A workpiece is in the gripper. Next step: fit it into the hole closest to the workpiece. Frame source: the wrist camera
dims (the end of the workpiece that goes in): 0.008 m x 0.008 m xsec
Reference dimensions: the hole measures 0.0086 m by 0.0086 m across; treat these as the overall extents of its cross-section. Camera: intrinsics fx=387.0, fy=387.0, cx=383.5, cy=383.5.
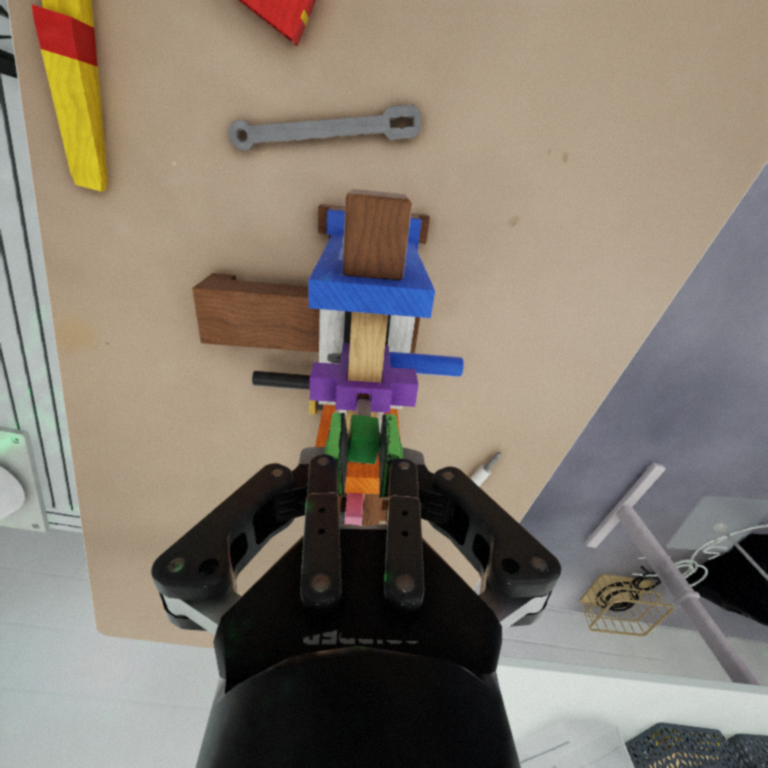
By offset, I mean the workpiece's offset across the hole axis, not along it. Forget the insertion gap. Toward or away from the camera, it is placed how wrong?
Too much toward the camera
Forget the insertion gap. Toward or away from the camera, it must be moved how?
Away from the camera
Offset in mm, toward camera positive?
2.1 mm
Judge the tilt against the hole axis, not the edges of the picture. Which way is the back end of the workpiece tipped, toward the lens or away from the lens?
Toward the lens
